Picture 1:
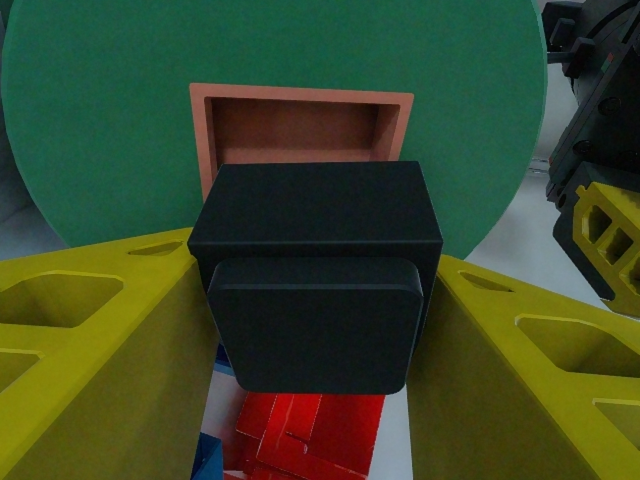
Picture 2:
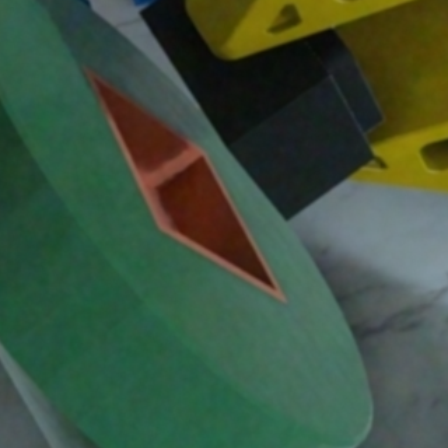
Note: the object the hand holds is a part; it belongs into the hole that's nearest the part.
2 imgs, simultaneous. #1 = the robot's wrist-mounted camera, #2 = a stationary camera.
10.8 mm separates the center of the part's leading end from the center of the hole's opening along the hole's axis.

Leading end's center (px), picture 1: [322, 236]
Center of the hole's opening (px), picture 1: [300, 185]
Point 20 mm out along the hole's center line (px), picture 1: [314, 253]
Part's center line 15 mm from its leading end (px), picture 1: [319, 299]
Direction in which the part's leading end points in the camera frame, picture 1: [0.04, -0.67, 0.75]
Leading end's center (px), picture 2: [213, 119]
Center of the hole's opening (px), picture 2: [185, 184]
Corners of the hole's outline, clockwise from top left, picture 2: [92, 76], [202, 154], [277, 291], [162, 223]
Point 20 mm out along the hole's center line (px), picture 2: [275, 108]
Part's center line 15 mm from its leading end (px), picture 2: [286, 67]
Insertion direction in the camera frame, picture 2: [-0.76, 0.65, 0.08]
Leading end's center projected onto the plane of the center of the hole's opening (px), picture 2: [165, 159]
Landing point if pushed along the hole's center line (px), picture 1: [314, 203]

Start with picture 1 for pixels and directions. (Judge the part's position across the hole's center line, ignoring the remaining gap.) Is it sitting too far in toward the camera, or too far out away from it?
Too far out away from it

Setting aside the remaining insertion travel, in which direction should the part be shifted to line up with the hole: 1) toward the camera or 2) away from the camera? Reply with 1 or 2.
1

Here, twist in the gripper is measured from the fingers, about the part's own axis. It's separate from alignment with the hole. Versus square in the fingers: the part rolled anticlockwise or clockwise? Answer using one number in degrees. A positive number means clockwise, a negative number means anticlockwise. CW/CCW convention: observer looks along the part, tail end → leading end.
-7

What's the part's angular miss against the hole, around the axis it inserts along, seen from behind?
8 degrees counterclockwise

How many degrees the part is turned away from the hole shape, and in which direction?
8° counterclockwise

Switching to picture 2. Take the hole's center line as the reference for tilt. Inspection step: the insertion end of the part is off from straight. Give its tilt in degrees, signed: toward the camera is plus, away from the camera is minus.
9°
